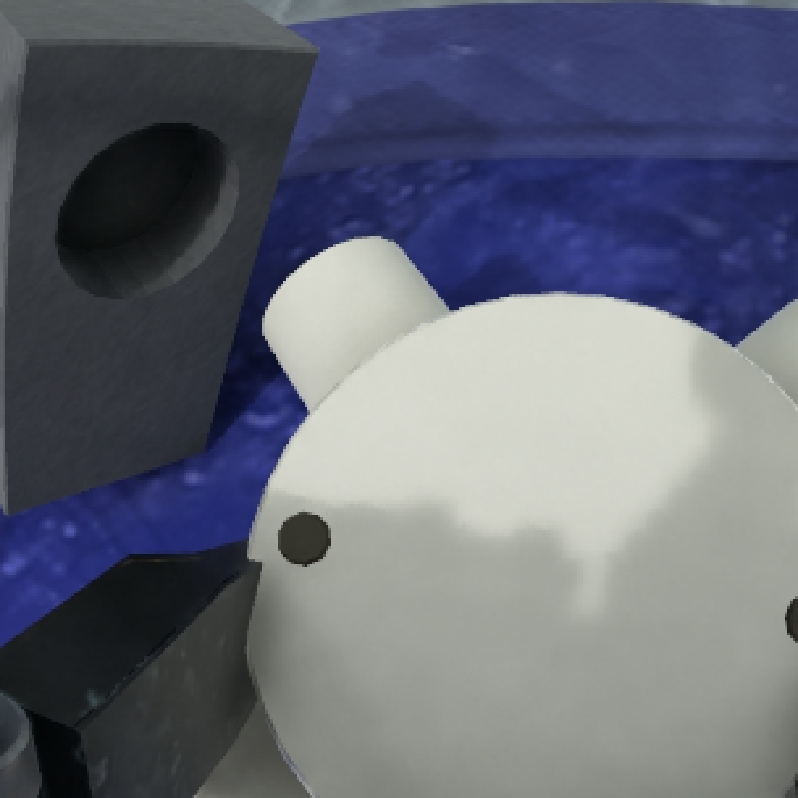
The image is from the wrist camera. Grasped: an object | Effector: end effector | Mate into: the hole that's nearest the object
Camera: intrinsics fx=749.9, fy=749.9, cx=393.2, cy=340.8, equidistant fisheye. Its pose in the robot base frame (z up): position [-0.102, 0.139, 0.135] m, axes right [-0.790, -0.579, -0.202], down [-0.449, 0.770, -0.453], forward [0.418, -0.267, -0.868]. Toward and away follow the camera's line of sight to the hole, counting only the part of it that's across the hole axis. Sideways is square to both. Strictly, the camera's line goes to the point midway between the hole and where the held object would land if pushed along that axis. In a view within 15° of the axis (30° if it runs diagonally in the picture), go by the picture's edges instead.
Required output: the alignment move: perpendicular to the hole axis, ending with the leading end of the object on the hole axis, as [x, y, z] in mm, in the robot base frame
[3.3, 13.5, 18.5]
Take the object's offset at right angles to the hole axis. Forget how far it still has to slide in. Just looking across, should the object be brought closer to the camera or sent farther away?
closer
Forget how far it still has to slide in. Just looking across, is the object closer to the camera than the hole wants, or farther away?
farther away
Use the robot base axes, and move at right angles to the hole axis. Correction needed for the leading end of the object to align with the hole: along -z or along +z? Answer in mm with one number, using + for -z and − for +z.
-18.5
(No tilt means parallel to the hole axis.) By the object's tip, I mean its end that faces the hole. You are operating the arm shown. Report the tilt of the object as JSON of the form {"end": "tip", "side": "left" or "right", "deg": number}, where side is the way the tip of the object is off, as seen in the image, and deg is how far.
{"end": "tip", "side": "right", "deg": 9}
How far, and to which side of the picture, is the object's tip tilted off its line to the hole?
9° to the right
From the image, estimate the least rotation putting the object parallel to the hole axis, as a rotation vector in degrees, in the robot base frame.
[1, 4, 8]
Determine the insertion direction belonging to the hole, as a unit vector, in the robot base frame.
[0.97, -0.24, 0.00]
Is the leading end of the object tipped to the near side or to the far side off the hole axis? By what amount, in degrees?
near side, 4 degrees
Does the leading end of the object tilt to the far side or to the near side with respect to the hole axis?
near side
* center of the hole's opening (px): (151, 215)
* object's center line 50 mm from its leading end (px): (528, 573)
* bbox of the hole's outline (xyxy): [55, 122, 238, 298]
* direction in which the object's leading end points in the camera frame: [-0.53, -0.74, 0.42]
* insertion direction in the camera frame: [-0.63, -0.62, 0.47]
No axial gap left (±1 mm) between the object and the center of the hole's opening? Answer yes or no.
no
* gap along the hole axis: 18.9 mm
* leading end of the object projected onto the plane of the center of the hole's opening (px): (266, 228)
